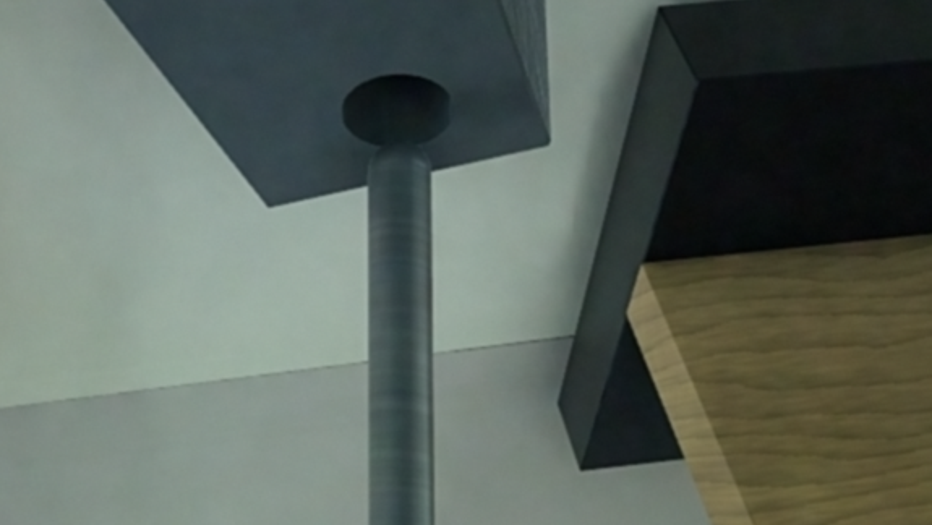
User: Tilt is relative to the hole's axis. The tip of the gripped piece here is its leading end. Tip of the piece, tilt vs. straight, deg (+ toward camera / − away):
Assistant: 7.6°
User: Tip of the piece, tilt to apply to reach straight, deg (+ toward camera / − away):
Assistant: -7.6°
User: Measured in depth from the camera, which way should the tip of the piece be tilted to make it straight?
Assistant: Away from the camera
